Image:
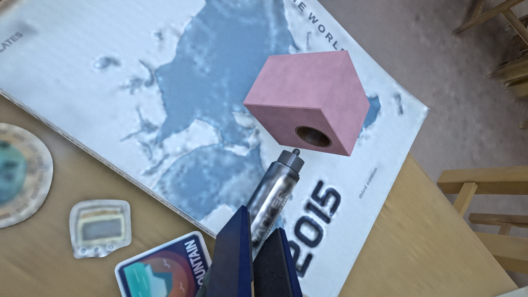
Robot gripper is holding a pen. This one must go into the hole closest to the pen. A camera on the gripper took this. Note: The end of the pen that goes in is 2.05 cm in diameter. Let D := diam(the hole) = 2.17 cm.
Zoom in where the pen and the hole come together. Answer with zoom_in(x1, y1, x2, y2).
zoom_in(220, 100, 370, 250)
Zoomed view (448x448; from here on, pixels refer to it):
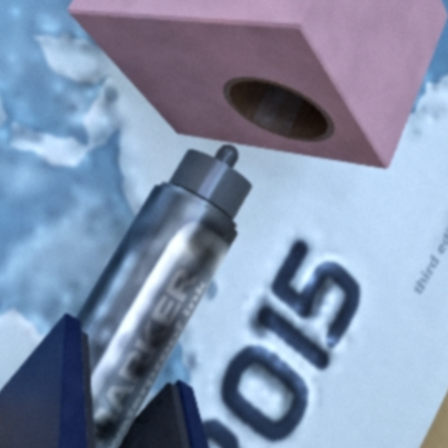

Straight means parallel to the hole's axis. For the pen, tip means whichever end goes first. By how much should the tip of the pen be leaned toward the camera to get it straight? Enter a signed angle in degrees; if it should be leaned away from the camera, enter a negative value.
-8°

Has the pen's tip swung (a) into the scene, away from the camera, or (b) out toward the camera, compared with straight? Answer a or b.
b

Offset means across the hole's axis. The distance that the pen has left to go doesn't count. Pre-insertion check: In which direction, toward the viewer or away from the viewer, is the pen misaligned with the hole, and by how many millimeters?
Away from the viewer, 8.5 mm

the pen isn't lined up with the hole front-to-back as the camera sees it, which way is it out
back, away from the camera

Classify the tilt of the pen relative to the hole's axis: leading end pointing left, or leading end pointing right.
right

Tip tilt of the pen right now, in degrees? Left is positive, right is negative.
-6°
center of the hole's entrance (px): (277, 110)
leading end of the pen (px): (233, 146)
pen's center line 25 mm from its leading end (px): (174, 246)
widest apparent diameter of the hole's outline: 105 px
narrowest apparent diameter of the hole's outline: 43 px
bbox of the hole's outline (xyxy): [229, 81, 327, 138]
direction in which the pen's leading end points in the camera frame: [0.51, -0.84, 0.17]

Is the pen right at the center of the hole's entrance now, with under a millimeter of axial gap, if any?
no
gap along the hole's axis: 8.0 mm
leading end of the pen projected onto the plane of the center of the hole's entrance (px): (247, 114)
